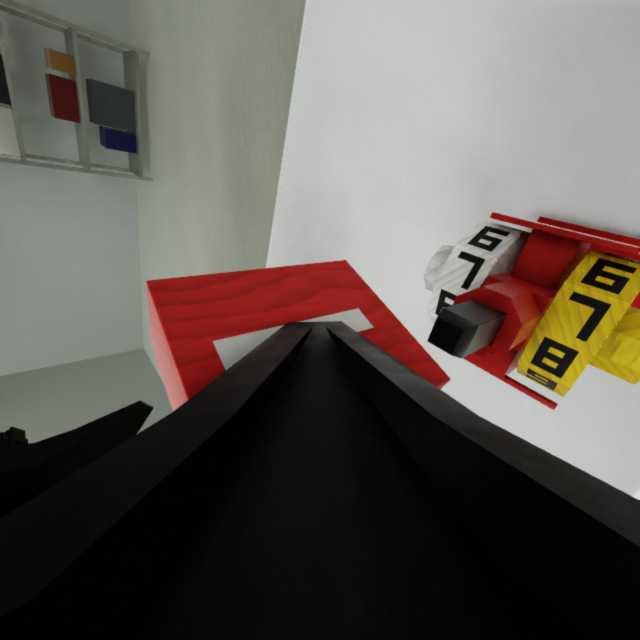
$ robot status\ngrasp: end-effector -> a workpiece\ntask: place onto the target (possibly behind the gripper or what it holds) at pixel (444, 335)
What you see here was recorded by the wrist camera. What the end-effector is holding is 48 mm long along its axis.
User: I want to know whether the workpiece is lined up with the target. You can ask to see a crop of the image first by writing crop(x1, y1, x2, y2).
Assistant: crop(220, 270, 490, 540)
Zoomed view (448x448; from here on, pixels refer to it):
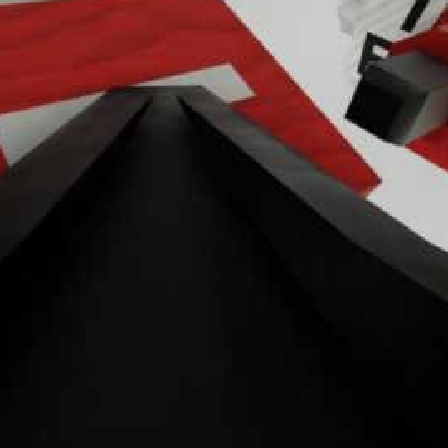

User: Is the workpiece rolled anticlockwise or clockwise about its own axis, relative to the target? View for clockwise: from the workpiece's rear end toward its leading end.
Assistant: Clockwise

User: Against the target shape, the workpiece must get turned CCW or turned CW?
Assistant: CCW

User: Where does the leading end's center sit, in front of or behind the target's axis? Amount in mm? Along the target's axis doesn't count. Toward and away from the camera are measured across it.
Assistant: 4.0 mm behind

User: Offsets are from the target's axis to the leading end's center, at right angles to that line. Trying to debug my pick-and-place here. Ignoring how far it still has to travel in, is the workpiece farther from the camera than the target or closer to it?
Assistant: Farther

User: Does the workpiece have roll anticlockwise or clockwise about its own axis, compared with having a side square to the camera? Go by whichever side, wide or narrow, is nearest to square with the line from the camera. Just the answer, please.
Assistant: Anticlockwise

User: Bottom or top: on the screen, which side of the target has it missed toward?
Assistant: top

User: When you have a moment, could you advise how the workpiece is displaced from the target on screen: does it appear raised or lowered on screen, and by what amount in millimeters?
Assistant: Raised, 6.1 mm

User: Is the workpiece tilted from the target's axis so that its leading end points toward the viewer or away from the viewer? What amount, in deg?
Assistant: 7° toward
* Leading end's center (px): (257, 110)
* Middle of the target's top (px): (372, 108)
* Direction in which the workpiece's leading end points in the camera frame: [0.81, -0.19, 0.56]
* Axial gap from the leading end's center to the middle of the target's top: 25.7 mm
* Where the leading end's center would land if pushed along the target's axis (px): (341, 84)
